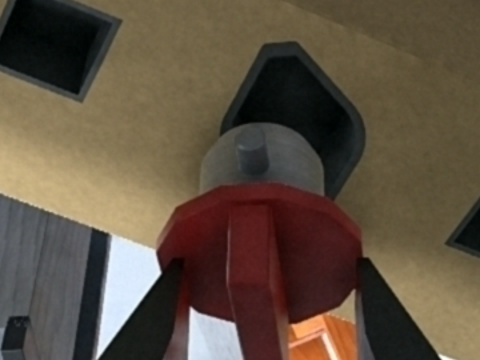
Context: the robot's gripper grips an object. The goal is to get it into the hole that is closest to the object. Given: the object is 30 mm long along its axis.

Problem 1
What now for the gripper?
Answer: Swing the object's back end 10° nearer to the camera, pivoting on its leading end. Shift the object 4.4 mm to the right and 1.8 mm further from the camera. Then push it straight in.

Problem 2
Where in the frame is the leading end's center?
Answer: (262, 156)

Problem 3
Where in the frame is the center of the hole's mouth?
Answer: (292, 138)

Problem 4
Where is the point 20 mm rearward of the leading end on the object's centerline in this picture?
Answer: (260, 273)

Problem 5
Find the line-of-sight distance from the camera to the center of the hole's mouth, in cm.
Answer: 16.7 cm

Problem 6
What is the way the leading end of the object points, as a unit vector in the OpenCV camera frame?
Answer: [0.05, -0.66, 0.75]

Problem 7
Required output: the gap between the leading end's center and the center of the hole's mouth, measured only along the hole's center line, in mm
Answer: 6.5 mm

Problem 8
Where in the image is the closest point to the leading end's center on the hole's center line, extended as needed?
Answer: (293, 166)

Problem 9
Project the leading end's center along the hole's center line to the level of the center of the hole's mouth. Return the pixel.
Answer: (262, 129)

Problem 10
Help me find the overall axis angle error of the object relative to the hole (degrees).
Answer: 10°
